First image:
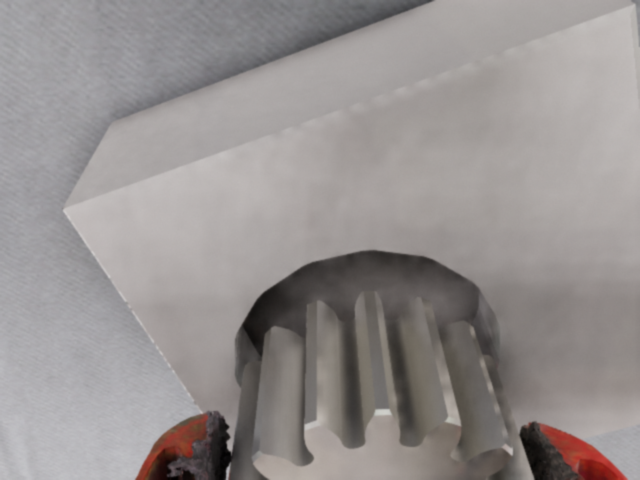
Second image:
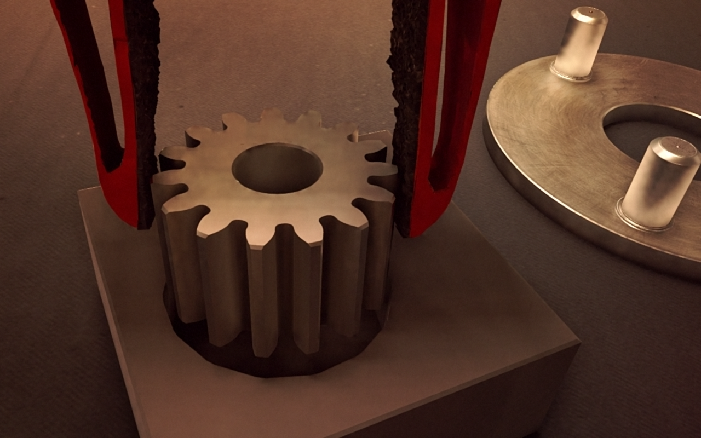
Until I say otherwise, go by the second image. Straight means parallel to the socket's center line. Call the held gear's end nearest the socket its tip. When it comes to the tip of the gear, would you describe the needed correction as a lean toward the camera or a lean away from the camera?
Away
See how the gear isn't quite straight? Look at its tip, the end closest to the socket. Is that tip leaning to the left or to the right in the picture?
Right
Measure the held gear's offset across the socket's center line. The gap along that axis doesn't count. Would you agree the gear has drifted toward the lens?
Yes
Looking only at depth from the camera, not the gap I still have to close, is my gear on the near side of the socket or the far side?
It's on the near side.
